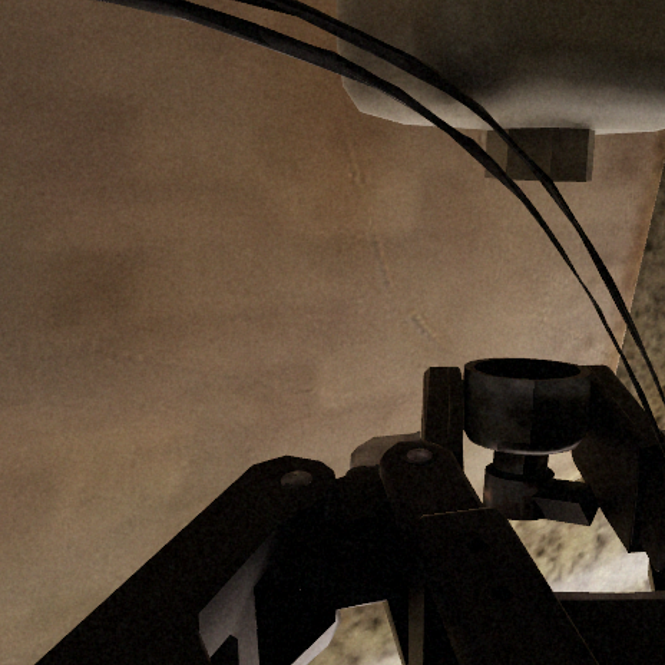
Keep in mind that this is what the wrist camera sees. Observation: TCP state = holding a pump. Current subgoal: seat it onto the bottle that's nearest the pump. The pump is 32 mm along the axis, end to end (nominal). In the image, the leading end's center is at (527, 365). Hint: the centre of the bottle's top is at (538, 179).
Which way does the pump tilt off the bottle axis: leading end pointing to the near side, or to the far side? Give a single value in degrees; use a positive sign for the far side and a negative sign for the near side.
3
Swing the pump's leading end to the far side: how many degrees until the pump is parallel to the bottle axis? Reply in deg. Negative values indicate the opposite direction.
-3
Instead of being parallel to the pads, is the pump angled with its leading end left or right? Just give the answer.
Right
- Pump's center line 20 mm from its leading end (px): (520, 460)
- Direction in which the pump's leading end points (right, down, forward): [0.05, -0.98, -0.17]
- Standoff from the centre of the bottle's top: 3.7 cm
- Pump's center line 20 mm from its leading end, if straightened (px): (521, 459)
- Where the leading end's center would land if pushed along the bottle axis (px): (538, 178)
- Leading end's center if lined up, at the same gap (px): (527, 372)
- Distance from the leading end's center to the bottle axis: 0.5 cm
